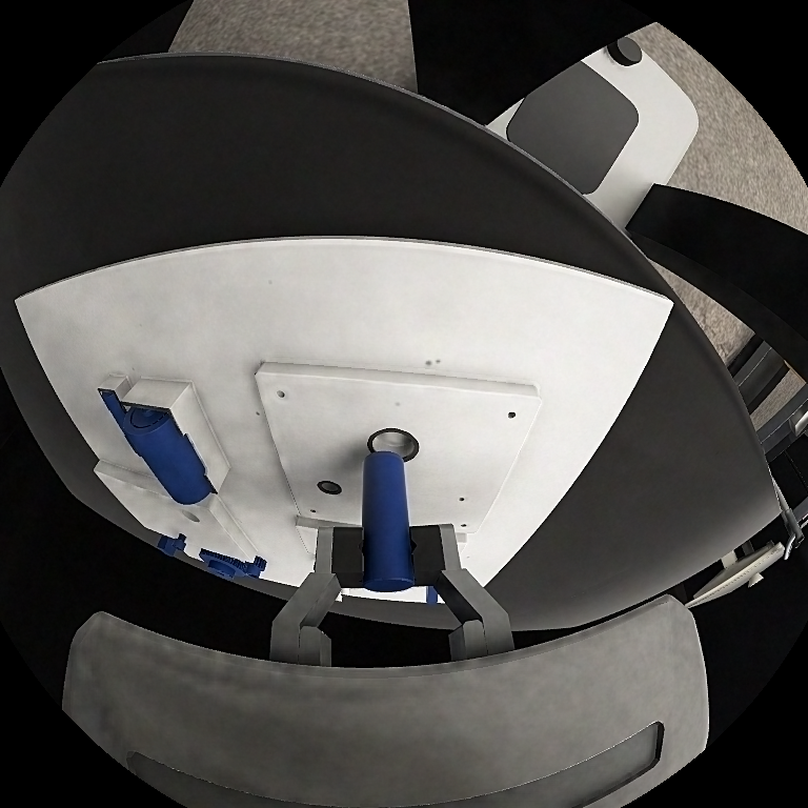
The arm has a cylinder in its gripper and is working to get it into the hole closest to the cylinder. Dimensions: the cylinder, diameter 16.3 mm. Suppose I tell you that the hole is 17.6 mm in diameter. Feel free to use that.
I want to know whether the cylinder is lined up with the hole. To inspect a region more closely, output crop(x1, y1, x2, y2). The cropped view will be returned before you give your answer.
crop(280, 380, 500, 600)
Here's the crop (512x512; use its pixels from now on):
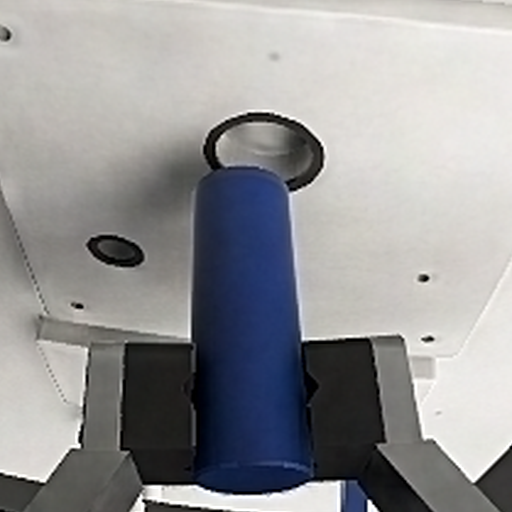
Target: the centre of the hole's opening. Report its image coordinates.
(263, 155)
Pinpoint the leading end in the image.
(240, 193)
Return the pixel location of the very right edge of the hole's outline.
(312, 161)
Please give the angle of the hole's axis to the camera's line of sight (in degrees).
49 deg
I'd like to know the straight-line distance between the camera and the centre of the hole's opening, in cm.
13.4 cm
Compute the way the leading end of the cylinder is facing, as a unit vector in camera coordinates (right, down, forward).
[-0.07, -0.66, 0.75]
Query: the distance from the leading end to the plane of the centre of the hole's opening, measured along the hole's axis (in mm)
10.6 mm
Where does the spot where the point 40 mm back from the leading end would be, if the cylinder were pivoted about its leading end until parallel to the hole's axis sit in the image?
(212, 413)
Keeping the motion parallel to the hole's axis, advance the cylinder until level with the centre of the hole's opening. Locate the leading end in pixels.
(247, 147)
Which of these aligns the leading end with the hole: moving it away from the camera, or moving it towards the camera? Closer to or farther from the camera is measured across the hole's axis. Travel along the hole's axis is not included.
away
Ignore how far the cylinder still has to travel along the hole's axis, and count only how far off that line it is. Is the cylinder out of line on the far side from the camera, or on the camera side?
On the camera side, 1.6 mm.
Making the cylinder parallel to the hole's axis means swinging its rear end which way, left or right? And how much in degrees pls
left, 7 deg
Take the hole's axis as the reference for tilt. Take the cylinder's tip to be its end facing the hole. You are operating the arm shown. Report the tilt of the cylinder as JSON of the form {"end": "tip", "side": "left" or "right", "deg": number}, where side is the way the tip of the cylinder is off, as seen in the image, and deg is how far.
{"end": "tip", "side": "left", "deg": 7}
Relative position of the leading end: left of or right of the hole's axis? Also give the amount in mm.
left, 3.2 mm
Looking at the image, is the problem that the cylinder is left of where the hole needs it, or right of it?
It's left of it.
